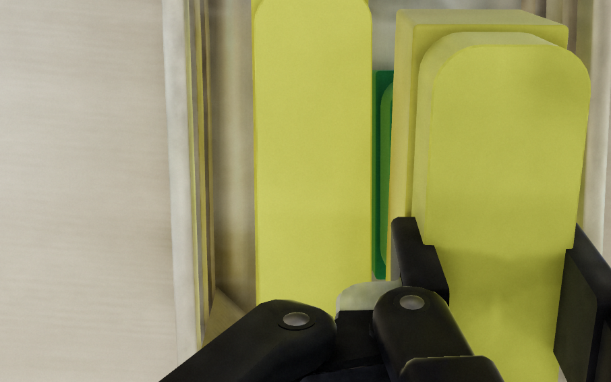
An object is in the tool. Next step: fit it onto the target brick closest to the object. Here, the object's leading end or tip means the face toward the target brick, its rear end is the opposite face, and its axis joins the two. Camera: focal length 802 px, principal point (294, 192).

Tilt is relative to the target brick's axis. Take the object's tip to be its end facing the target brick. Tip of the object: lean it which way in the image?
Left

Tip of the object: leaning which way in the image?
Right

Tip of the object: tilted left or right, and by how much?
Right by 3°

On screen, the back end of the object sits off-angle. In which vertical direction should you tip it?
Up
